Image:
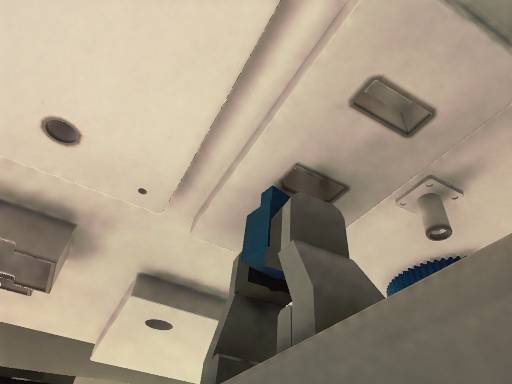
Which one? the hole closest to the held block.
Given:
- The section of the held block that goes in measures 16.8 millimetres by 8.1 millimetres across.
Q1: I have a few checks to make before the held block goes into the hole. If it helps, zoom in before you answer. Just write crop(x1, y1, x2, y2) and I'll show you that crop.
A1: crop(210, 130, 400, 320)
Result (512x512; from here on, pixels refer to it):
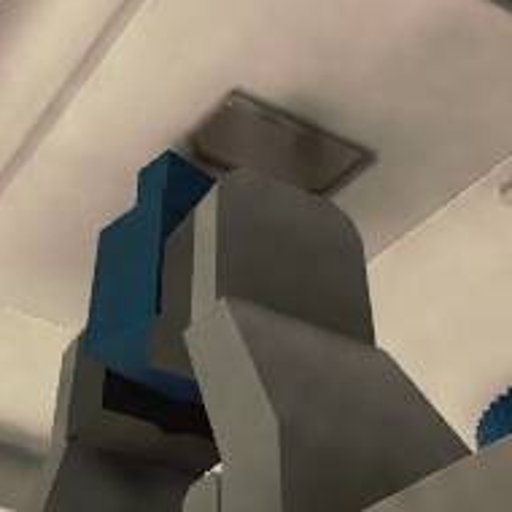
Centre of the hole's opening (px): (275,153)
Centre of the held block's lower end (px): (196,194)
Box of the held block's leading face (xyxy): [138, 148, 259, 229]
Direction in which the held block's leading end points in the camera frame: [0.09, -0.74, 0.67]
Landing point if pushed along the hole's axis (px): (197,173)
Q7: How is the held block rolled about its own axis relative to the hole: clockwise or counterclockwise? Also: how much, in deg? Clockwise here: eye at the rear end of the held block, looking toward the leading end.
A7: Clockwise, 11°
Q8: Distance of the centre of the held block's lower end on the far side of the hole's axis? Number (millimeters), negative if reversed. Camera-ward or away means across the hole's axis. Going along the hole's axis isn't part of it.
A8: 3.8
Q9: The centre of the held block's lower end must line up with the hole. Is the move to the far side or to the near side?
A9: Near side
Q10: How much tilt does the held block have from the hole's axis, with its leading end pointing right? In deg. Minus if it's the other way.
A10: 0
